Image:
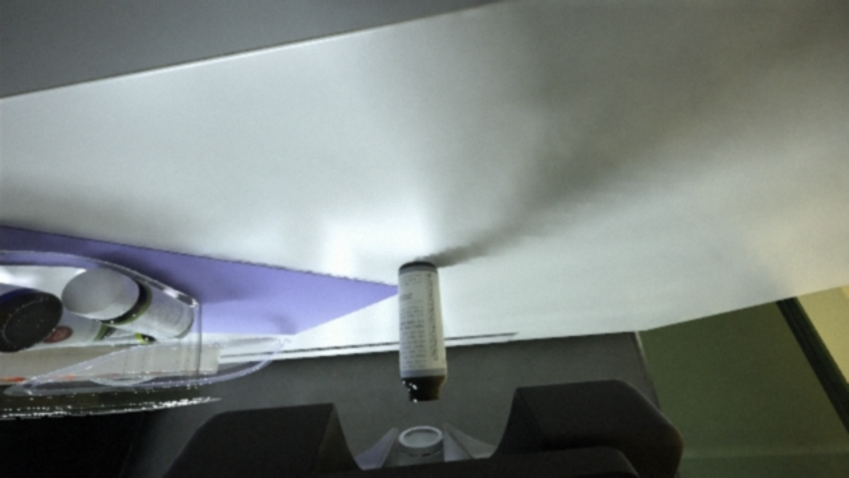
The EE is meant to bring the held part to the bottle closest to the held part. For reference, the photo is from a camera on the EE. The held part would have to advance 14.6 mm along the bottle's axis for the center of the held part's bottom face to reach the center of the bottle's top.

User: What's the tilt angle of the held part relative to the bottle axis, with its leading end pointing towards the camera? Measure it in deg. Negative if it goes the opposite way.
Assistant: 13

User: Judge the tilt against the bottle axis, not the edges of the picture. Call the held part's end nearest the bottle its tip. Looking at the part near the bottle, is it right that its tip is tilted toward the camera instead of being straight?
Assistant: Yes

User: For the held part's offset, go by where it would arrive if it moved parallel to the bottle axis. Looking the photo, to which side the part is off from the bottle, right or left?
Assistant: Left

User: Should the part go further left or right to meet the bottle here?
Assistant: right
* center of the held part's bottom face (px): (420, 436)
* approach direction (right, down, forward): [-0.06, -0.91, 0.41]
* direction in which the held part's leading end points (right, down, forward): [-0.06, -0.98, 0.19]
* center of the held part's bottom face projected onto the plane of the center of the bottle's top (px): (419, 400)
